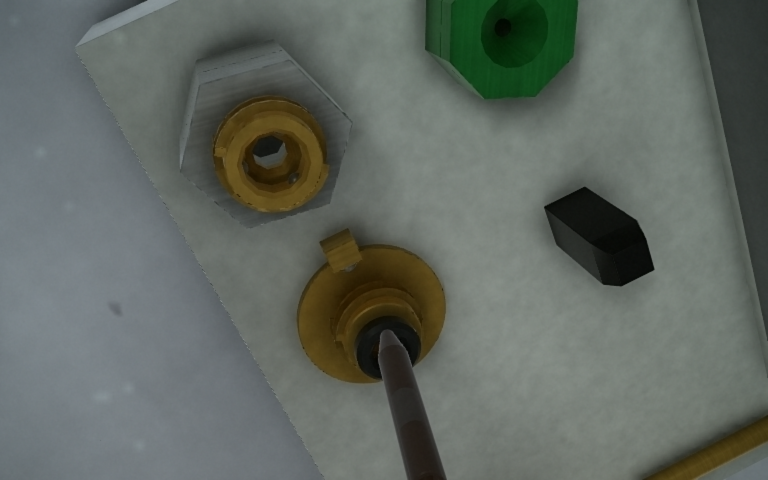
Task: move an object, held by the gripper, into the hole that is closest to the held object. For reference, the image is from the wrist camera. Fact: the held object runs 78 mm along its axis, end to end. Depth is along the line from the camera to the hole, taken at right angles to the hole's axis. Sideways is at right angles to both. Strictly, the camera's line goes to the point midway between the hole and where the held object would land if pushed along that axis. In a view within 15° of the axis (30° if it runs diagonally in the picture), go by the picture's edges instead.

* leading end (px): x=386, y=334
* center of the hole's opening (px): x=390, y=353
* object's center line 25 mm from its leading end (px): x=402, y=391
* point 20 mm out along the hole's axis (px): x=410, y=393
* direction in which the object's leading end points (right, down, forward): [-0.14, -0.42, 0.90]
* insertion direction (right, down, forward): [-0.24, -0.36, 0.90]
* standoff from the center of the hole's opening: 2.1 mm
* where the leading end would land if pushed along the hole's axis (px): x=385, y=330

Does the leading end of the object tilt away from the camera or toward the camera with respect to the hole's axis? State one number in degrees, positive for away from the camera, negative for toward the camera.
-1

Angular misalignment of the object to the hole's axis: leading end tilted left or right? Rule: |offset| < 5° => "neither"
right

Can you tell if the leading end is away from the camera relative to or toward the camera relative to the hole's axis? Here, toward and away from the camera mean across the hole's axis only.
toward

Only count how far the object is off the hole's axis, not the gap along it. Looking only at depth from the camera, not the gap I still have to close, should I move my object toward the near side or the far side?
Toward the far side.
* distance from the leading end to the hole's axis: 7.2 mm
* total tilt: 6°
